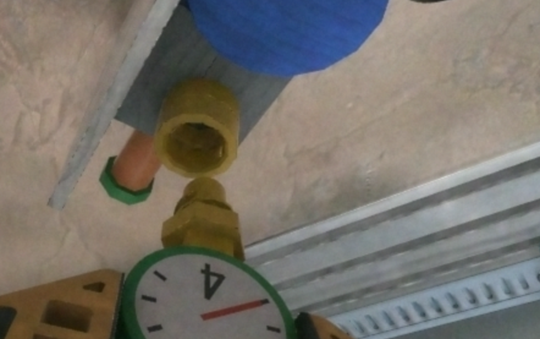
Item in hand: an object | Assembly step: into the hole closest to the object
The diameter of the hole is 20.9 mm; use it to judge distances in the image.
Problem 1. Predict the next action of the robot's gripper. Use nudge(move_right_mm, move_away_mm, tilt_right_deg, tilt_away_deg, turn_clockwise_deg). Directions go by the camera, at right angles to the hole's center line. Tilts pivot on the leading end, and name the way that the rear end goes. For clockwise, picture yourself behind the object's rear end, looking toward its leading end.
nudge(-5.3, -10.2, -4, 6, 0)
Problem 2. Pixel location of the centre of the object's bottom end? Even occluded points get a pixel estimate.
(204, 191)
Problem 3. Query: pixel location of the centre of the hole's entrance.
(195, 148)
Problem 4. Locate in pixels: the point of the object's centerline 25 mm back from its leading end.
(203, 241)
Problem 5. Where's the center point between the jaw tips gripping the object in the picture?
(208, 300)
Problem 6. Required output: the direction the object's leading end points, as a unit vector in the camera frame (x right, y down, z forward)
[0.01, -0.58, 0.82]
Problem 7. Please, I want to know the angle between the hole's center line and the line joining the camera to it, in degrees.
40
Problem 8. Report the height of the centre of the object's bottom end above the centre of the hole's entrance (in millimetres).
10.2
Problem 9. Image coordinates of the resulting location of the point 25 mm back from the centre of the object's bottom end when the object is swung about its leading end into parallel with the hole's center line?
(197, 246)
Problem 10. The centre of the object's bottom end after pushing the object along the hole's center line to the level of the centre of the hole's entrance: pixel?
(207, 172)
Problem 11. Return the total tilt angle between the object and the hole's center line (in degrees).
7
